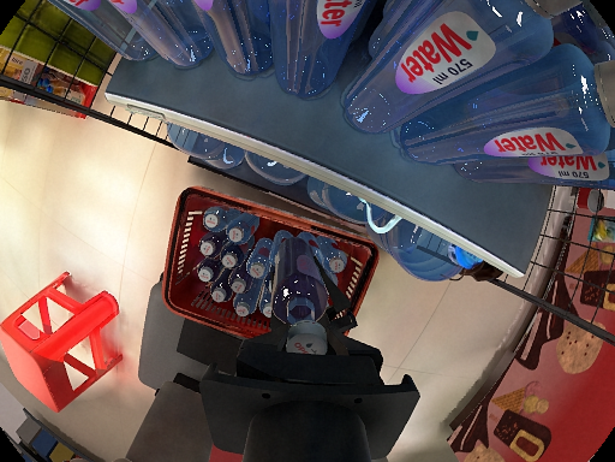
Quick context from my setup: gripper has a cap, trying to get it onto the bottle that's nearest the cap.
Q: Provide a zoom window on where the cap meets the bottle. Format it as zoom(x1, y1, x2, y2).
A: zoom(250, 270, 380, 400)
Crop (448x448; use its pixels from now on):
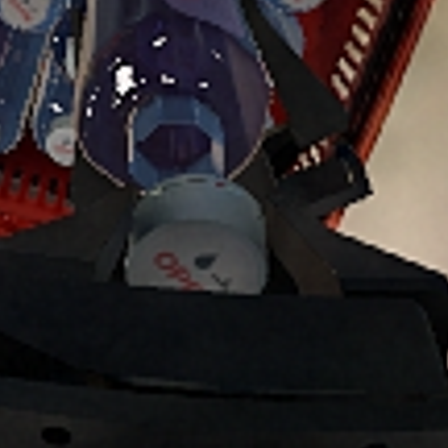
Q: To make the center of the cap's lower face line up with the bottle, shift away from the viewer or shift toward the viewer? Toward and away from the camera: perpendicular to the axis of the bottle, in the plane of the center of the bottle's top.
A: toward
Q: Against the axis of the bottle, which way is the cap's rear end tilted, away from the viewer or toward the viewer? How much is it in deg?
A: toward, 1°
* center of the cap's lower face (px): [197, 229]
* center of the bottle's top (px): [176, 160]
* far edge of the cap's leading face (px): [203, 281]
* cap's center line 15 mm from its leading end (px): [196, 264]
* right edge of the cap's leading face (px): [264, 223]
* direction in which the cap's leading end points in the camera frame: [0.01, -0.17, 0.99]
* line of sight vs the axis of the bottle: 30°
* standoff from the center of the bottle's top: 29.2 mm
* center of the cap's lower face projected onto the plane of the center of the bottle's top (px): [189, 169]
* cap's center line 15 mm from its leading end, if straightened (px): [202, 265]
